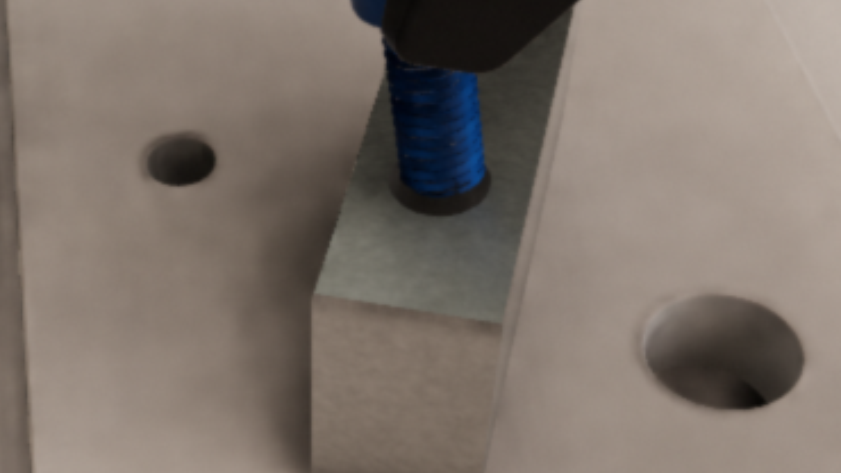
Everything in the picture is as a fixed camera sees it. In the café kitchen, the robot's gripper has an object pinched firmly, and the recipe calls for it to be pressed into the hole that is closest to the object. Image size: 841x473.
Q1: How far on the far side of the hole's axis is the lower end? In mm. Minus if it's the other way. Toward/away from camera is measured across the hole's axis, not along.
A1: -1

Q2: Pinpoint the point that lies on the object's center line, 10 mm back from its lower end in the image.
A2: [432, 89]

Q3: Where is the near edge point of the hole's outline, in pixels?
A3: [436, 216]

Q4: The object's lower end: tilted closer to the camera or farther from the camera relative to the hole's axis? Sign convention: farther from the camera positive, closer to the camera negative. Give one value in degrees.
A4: -7

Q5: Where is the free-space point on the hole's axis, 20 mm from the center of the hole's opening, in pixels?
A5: [454, 19]

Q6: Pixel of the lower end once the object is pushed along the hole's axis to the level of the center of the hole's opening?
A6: [441, 184]

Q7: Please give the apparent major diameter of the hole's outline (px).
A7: 103 px

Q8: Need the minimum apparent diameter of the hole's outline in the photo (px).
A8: 71 px

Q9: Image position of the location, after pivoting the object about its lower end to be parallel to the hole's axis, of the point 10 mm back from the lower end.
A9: [449, 97]

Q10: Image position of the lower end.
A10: [442, 174]

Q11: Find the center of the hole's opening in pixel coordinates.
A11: [439, 180]

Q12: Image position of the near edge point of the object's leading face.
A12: [439, 199]

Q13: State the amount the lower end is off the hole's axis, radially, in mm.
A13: 1 mm
